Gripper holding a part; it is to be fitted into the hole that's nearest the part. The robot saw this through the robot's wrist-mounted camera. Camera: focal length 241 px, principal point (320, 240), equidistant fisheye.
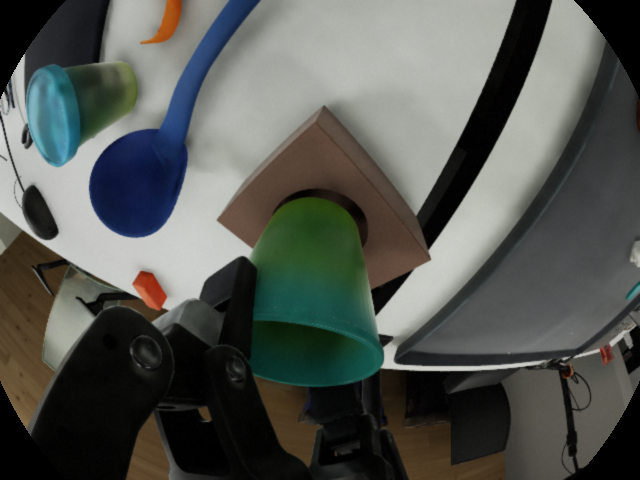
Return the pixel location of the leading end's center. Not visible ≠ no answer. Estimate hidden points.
(313, 234)
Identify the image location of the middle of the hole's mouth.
(318, 232)
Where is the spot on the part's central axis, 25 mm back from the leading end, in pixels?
(308, 265)
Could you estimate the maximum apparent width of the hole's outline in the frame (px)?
98 px
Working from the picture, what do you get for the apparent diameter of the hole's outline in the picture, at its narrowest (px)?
76 px
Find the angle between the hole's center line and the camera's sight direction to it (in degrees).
39.4°
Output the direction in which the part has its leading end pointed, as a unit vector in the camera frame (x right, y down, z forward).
[0.08, -0.64, 0.77]
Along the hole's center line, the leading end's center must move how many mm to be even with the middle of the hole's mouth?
3 mm
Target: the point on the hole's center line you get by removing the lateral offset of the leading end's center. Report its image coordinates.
(318, 235)
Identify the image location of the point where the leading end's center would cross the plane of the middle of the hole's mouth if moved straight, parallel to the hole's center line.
(314, 231)
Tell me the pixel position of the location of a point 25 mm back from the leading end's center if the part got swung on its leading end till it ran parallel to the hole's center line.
(307, 266)
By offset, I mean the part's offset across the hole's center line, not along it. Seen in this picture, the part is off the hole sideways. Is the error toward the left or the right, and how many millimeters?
Toward the left, 3 mm
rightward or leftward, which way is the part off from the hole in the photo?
leftward
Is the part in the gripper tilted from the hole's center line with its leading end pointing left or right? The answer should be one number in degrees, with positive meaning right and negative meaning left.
-0.4
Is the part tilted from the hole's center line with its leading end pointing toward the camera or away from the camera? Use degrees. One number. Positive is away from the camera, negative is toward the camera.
1.3
